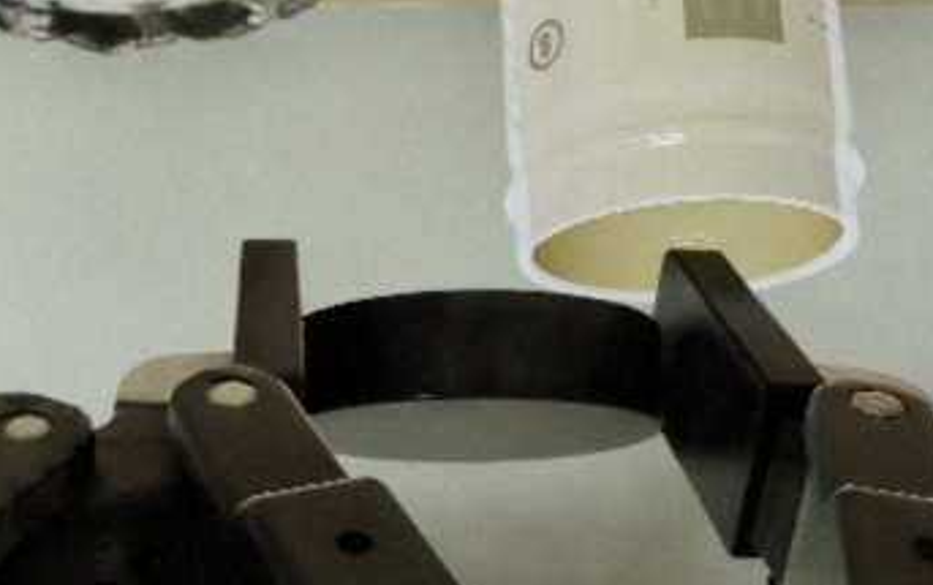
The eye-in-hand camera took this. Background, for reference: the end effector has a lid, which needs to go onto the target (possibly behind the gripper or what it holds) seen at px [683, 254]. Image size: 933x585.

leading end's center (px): [465, 340]
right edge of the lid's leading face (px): [661, 332]
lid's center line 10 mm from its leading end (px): [467, 414]
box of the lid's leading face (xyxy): [276, 288, 661, 380]
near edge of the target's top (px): [694, 195]
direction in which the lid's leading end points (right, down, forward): [0.01, -0.96, 0.27]
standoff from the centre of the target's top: 13.0 mm
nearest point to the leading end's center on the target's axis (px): [690, 346]
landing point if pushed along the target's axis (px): [462, 248]
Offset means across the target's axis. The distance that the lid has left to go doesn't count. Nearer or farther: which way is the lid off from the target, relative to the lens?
Nearer
